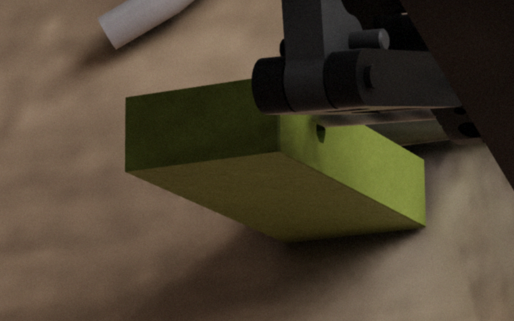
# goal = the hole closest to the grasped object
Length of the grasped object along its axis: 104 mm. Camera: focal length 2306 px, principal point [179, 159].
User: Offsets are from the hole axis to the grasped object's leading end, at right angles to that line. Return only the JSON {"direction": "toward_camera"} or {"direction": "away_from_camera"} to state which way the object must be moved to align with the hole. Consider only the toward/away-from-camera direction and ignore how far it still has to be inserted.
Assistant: {"direction": "away_from_camera"}

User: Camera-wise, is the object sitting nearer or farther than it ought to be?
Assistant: nearer

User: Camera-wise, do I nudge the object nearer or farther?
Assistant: farther

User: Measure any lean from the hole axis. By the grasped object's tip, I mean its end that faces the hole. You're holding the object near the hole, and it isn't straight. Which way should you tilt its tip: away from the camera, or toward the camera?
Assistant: toward

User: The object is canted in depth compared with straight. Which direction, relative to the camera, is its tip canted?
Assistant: Away from the camera

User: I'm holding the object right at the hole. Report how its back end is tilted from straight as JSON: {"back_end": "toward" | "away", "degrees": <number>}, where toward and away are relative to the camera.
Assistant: {"back_end": "toward", "degrees": 2}

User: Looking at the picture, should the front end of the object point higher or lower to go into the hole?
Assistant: lower

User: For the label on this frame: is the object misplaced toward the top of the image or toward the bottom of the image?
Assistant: Top
